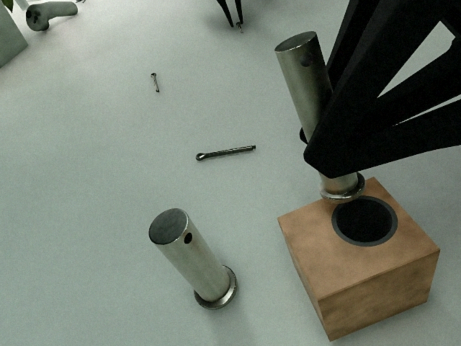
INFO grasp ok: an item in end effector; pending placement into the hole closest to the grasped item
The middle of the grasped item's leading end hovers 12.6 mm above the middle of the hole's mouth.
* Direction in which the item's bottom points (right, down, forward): [0.41, 0.76, 0.51]
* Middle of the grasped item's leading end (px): (342, 188)
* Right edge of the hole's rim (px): (392, 218)
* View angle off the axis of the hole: 35°
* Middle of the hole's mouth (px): (363, 219)
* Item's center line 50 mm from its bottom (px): (306, 78)
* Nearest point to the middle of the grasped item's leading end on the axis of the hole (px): (362, 200)
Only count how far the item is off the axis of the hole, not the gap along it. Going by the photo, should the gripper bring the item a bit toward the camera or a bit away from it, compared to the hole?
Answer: A bit toward the camera, 7 mm.
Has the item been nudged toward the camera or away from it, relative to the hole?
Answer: Away from it
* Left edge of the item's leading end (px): (320, 192)
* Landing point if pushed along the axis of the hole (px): (344, 206)
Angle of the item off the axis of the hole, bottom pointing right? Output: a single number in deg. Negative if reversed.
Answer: 9
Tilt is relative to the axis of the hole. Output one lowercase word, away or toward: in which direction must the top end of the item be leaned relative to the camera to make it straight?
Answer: toward
